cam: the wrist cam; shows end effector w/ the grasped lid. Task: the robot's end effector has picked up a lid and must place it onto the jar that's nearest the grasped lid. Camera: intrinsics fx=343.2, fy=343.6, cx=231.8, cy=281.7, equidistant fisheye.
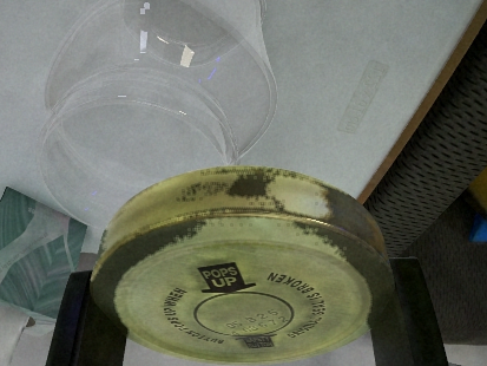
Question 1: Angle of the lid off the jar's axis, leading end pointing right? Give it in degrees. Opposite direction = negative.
1

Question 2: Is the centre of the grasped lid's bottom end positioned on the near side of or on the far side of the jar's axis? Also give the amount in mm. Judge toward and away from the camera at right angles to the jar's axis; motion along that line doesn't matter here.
Near side, 7 mm

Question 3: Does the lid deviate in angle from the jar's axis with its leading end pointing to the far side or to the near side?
Far side

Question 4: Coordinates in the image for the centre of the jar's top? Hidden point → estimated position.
(131, 183)

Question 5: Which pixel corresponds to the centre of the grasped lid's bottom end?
(242, 277)

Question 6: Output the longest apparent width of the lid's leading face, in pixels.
284 px

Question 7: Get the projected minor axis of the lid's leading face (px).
170 px

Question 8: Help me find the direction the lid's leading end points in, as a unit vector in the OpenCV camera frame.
[0.02, -0.85, 0.53]

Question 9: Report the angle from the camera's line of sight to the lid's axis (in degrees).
57 deg

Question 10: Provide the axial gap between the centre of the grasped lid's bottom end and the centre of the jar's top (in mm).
30 mm

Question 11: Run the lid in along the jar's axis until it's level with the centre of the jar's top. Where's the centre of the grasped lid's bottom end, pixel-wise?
(243, 181)
